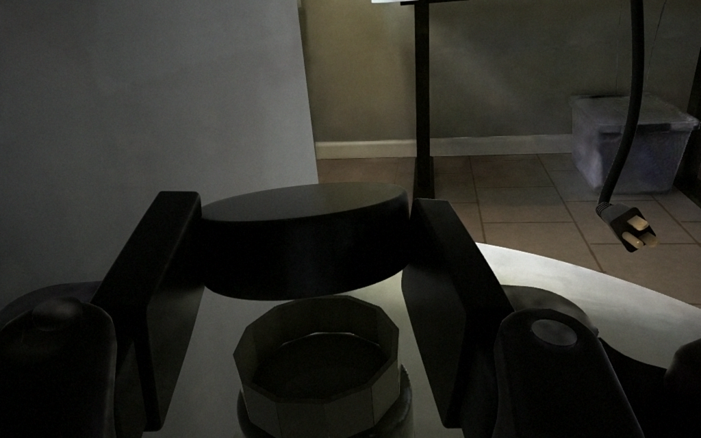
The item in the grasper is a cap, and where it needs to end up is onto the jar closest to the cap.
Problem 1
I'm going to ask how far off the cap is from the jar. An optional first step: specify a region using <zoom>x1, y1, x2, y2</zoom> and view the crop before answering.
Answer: <zoom>200, 30, 570, 400</zoom>
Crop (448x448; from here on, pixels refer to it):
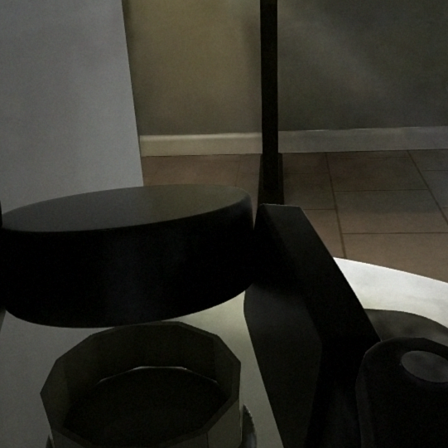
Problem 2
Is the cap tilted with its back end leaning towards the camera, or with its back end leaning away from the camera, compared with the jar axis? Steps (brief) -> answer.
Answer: If it were straight, the cap would be seen about 60° from end-on
It's seen about 74° from end-on
Its back end leans 74 - 60 = 14° away from the camera, so its lower end points towards the camera
=> Away
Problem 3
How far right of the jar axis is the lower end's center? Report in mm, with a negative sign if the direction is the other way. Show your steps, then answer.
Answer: Lower end at (131, 283), jar at (141, 377)
Gap along the axis ≈ 20.8 mm
Pushed straight on, it lands at (143, 377)
Its miss has a component of 2.2 px right
Scale that way ≈ 5.26 px/mm
Offset = 2.2 / 5.26 = 0.4 mm
=> +0.4
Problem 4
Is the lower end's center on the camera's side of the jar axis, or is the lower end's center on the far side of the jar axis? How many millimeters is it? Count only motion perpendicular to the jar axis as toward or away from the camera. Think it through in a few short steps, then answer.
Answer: Lower end at (131, 283), jar at (141, 377)
Gap along the axis ≈ 20.8 mm
Pushed straight on, it lands at (143, 377)
Its miss has a component of 0.4 px towards the camera
Scale that way ≈ 3.37 px/mm
Offset = 0.4 / 3.37 = 0.1 mm
=> 0.1 mm to the camera's side
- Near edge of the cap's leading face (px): (137, 327)
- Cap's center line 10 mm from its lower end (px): (124, 228)
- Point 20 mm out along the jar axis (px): (129, 287)
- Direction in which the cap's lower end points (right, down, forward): [0.10, 0.97, 0.20]
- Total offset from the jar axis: 0.4 mm
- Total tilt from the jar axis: 14°
